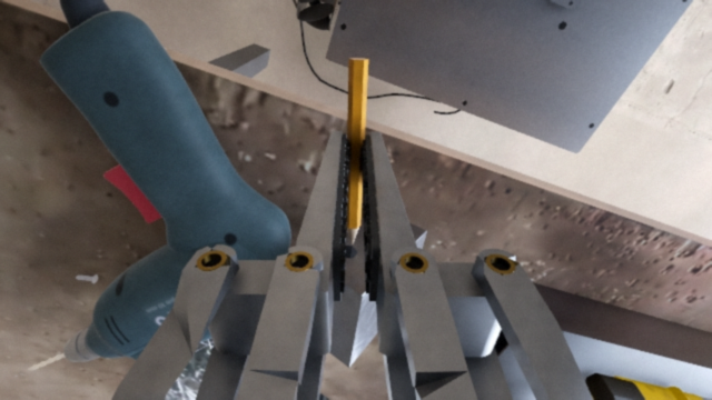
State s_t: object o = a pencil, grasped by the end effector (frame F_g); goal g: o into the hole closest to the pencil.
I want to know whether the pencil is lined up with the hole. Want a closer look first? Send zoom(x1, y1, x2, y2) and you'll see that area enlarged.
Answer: zoom(280, 180, 400, 300)
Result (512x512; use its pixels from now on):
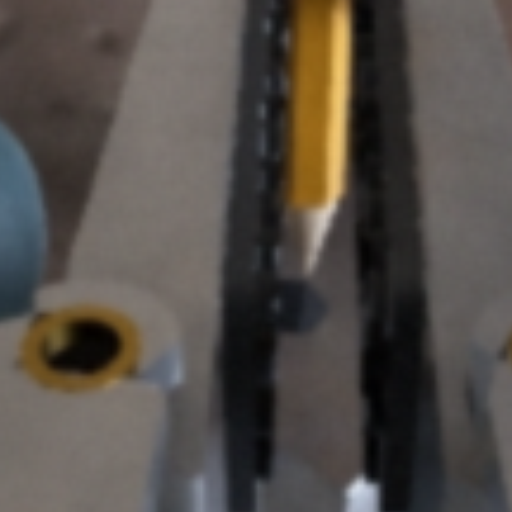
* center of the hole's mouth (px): x=282, y=305
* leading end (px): x=306, y=275
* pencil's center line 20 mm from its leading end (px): x=311, y=132
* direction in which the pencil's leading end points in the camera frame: [-0.03, 0.87, 0.48]
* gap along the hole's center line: 3 mm
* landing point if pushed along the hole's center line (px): x=303, y=293
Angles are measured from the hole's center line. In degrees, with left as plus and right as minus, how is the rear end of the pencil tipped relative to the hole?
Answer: +5°
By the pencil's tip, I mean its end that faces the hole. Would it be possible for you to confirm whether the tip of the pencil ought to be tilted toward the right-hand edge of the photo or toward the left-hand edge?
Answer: It ought to be tilted toward the left-hand edge.
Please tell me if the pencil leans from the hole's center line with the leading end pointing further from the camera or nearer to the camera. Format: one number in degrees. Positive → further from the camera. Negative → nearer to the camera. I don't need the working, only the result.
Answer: -1
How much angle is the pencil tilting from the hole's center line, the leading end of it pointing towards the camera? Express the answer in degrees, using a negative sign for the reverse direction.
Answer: 1
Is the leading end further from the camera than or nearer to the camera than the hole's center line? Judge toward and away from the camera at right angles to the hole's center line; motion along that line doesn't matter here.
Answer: further
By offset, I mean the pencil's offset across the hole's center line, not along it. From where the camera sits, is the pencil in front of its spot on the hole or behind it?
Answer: behind
